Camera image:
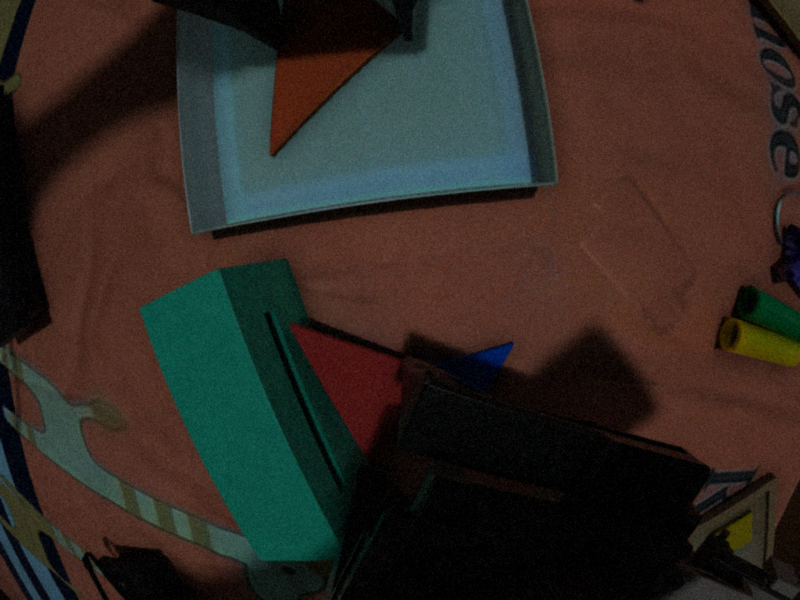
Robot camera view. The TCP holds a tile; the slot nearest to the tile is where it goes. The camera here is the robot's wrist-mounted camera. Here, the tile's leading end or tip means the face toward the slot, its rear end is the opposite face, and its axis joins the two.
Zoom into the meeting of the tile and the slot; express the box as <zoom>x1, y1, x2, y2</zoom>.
<zoom>200, 290, 510, 600</zoom>
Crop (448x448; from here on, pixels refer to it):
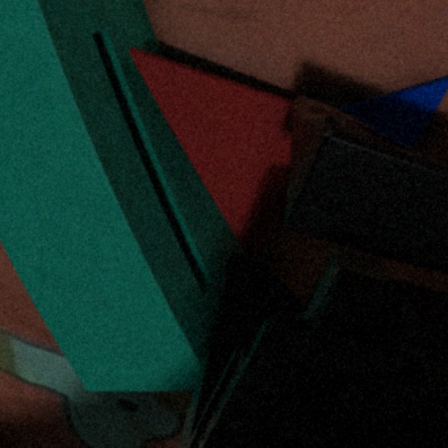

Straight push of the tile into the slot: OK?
No. Swing the tile's rear end 8.6 degrees toward the bottom of the picture and 9.2 degrees toward the viewer, pivoting on its leading end. Turn it 8.9 degrees clockwise, as seen from its rear end. Shift the tile 2 mm toward the top of the picture and 12 mm toward the viewer. Then push it straight in.
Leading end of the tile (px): (194, 165)
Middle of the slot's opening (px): (153, 169)
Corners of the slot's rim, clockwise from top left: (91, 33), (106, 28), (212, 281), (204, 296)
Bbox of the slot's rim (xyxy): [91, 28, 212, 296]
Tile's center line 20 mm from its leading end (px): (251, 141)
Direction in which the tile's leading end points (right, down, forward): [-0.91, 0.42, 0.04]
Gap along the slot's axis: 8 mm
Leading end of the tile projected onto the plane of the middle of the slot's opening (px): (173, 170)
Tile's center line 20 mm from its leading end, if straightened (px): (252, 151)
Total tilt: 12.5 degrees
